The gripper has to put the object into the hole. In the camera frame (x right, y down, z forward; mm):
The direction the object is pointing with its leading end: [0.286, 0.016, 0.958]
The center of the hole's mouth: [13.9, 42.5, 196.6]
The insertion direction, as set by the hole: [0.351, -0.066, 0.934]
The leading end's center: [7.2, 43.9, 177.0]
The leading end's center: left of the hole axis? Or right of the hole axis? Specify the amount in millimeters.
0.6 mm right
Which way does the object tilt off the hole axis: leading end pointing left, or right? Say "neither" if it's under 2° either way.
left
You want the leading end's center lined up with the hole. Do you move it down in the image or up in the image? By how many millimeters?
0.1 mm up
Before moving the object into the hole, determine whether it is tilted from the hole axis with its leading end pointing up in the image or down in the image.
down
